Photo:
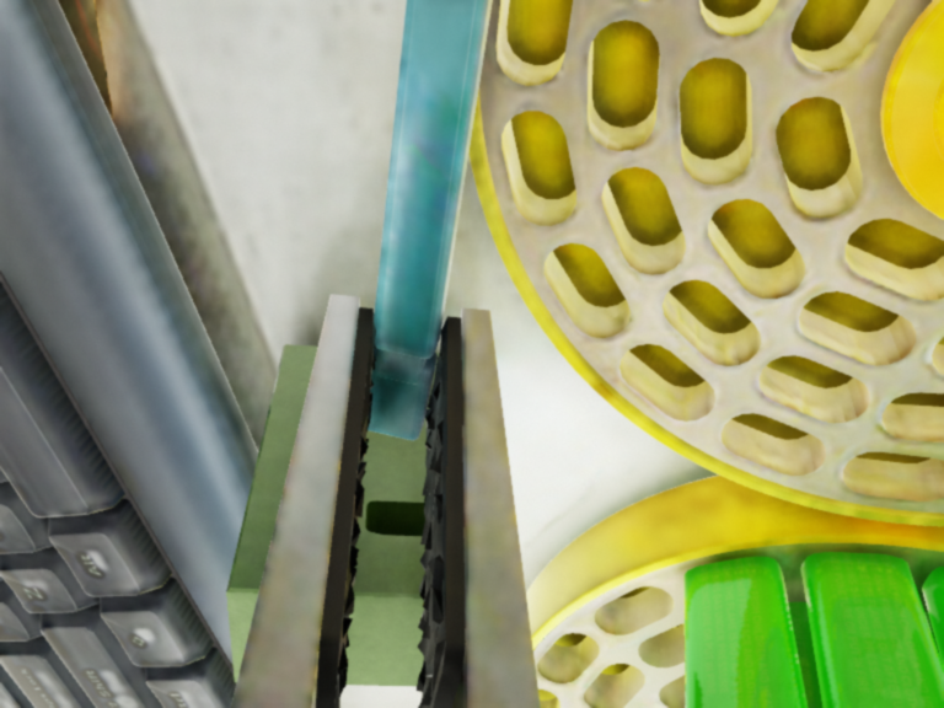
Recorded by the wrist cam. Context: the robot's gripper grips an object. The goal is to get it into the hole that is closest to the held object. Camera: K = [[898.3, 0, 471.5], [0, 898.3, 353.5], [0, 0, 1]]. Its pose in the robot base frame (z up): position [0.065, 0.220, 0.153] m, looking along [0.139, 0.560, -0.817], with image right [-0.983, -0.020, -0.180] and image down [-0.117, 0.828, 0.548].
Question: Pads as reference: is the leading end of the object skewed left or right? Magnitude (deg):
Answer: left, 1°

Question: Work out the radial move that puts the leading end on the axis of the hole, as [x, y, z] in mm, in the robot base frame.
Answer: [-2.8, 0.2, -0.7]

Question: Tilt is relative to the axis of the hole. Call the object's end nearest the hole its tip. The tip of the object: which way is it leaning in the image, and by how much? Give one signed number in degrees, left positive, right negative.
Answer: 4°

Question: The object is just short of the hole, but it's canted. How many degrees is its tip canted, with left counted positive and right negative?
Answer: +4°

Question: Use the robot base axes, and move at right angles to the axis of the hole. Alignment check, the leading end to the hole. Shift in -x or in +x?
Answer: -x

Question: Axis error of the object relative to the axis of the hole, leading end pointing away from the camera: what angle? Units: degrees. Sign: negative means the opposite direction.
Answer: -1

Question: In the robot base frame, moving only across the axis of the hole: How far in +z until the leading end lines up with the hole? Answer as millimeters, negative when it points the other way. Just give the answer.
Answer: -0.7

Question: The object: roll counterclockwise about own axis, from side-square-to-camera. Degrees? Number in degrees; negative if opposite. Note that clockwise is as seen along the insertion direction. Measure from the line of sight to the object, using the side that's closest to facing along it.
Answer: -10

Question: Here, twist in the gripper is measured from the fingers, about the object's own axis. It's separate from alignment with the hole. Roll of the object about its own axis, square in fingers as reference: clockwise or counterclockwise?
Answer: clockwise

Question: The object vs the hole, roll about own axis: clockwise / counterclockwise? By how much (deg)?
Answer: clockwise, 13°

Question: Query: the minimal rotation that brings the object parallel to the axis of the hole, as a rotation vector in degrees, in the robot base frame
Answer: [-1, 0, 3]
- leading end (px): (390, 427)
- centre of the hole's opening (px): (403, 518)
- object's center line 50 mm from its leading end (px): (433, 107)
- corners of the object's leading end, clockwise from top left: (364, 410), (424, 425), (417, 445), (355, 430)
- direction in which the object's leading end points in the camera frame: [-0.16, 0.82, 0.55]
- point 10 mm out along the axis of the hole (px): (406, 473)
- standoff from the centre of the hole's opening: 19.2 mm
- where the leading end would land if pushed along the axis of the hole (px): (385, 518)
